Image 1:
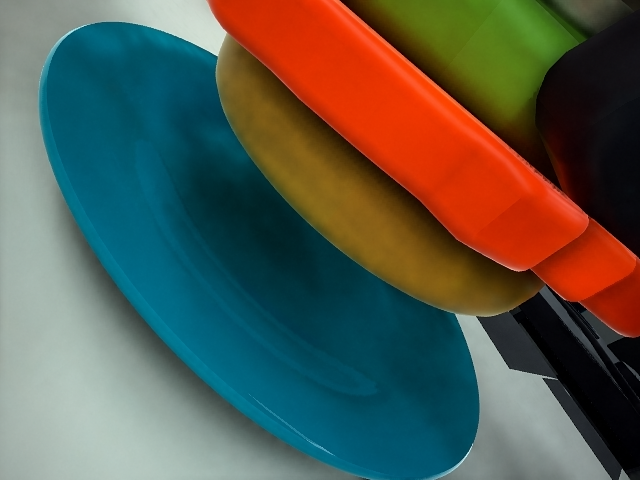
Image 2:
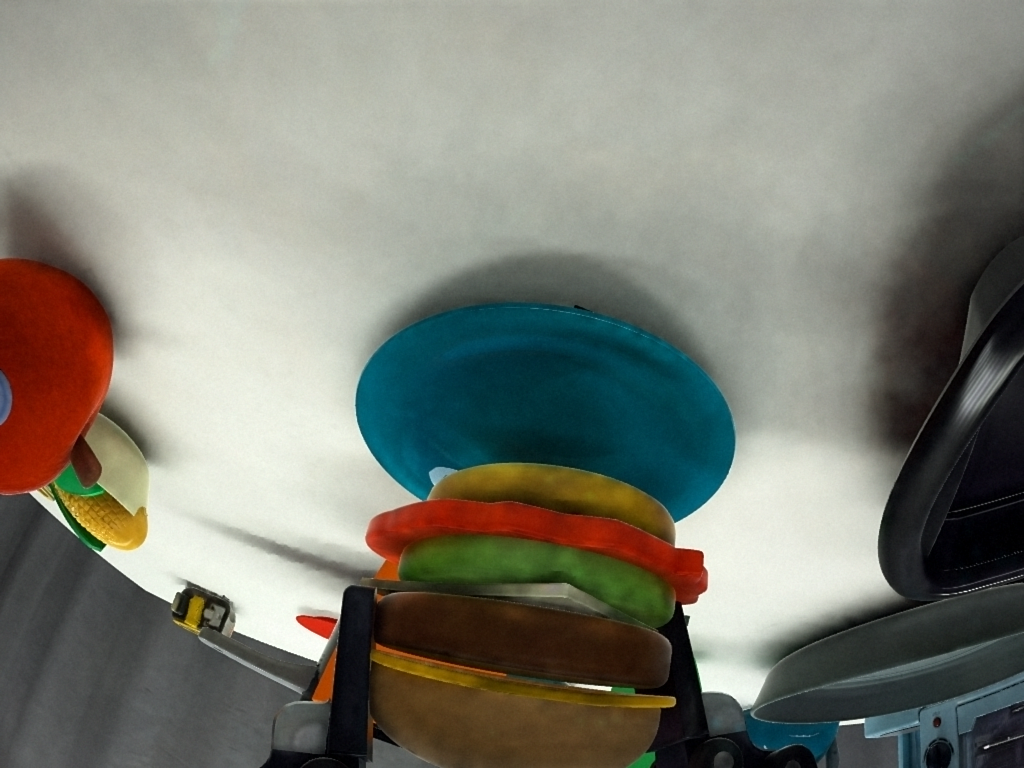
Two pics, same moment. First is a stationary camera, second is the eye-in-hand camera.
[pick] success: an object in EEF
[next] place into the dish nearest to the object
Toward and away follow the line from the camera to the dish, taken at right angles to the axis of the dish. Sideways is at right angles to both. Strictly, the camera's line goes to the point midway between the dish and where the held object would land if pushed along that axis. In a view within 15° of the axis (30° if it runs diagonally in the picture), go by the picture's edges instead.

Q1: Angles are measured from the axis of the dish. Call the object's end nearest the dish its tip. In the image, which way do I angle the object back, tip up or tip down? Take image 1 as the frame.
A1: Tip up
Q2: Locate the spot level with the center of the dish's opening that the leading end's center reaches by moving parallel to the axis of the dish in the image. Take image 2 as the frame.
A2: (557, 469)
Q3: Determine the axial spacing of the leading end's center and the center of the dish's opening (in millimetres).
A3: 12.4
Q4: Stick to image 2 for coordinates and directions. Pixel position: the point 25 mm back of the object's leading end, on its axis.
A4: (535, 608)
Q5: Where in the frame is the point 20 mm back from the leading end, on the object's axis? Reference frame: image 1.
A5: (455, 82)
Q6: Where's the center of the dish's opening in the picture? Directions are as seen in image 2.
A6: (538, 458)
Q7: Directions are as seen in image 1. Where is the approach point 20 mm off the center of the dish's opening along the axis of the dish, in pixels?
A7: (399, 142)
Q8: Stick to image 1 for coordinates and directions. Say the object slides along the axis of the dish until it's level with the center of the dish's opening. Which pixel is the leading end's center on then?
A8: (323, 219)
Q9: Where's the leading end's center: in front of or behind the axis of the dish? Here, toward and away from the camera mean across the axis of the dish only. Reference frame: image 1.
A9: in front
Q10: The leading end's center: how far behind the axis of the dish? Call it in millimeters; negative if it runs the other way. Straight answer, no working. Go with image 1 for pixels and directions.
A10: -6.3
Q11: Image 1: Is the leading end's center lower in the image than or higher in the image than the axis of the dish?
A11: lower
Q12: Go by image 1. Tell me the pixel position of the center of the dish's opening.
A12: (327, 208)
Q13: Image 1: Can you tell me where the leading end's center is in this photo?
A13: (369, 177)
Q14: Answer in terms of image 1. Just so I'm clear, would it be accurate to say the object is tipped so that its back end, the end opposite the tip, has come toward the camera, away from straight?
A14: Yes
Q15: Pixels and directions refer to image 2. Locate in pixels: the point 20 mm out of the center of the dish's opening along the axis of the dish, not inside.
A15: (526, 527)
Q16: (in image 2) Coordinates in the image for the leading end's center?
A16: (551, 510)
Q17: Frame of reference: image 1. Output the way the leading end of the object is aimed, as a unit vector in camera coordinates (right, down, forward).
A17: [-0.58, 0.63, 0.52]
